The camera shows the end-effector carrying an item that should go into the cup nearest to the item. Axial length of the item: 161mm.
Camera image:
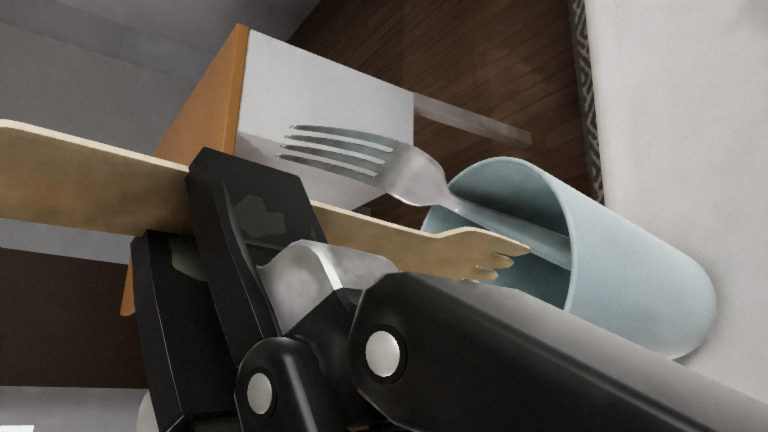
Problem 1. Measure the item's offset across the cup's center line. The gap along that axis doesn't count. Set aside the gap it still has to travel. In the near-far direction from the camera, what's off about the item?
It's too near the camera.

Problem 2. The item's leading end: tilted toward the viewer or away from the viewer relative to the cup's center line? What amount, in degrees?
Away, 18°

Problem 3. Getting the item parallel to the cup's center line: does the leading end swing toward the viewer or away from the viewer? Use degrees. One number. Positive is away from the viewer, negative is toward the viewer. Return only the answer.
-18
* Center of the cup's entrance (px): (478, 268)
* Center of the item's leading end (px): (502, 270)
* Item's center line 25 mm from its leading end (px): (466, 263)
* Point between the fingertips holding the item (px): (212, 210)
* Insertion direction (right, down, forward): [0.83, 0.19, 0.53]
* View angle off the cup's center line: 47°
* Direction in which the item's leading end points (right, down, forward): [0.63, 0.17, 0.76]
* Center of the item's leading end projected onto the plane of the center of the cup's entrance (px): (512, 272)
